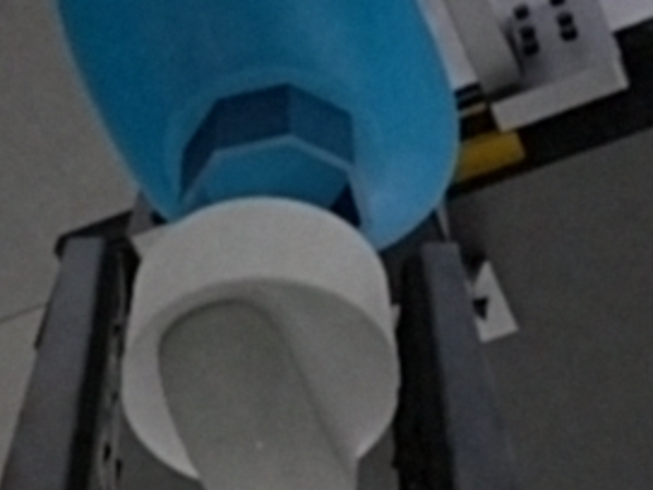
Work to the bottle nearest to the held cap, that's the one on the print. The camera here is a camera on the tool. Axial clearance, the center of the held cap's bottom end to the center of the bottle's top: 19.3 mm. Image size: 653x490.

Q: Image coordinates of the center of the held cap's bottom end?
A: [261, 299]
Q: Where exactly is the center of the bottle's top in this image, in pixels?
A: [276, 214]
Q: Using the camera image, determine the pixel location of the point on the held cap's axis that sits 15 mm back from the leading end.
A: [260, 386]
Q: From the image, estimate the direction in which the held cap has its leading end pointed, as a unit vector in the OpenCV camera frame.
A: [-0.04, -0.48, 0.88]
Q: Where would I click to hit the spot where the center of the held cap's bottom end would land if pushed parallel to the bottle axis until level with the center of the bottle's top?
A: [260, 204]
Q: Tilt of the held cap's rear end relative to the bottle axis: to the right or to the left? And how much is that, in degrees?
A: 0°
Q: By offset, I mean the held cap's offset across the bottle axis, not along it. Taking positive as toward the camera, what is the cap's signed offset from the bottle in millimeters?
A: +2 mm
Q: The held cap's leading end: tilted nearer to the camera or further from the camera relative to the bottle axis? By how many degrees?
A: 0°
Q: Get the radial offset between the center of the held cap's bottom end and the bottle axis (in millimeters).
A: 3
